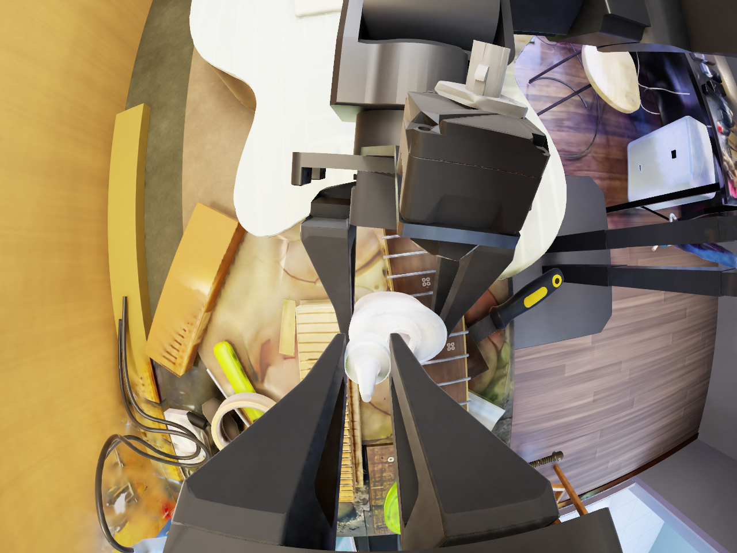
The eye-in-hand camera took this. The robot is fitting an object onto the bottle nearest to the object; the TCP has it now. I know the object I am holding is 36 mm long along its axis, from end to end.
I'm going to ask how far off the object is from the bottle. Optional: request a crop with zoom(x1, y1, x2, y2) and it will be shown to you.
zoom(290, 270, 450, 430)
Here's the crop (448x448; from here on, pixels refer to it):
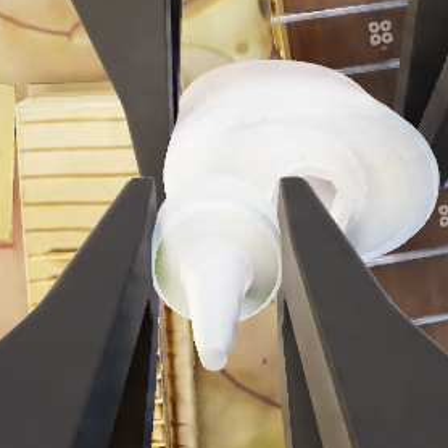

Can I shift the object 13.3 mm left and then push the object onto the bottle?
Not yet. That move goes the wrong way. Swing the object's rear end 3° up in the image, pivoting on its leading end. Move the object 13.3 mm right. Then push it straight on.

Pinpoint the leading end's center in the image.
(217, 236)

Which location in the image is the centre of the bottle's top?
(311, 206)

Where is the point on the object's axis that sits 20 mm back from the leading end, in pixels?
(215, 296)

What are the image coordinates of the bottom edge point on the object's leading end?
(217, 294)

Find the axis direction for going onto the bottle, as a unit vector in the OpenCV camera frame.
[0.00, -0.04, 1.00]

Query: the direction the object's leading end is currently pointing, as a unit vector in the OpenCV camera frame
[0.01, -0.09, 1.00]

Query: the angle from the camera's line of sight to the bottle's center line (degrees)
15

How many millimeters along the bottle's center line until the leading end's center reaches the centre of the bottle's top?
12.7 mm

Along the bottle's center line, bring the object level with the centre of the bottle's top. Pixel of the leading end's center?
(217, 211)
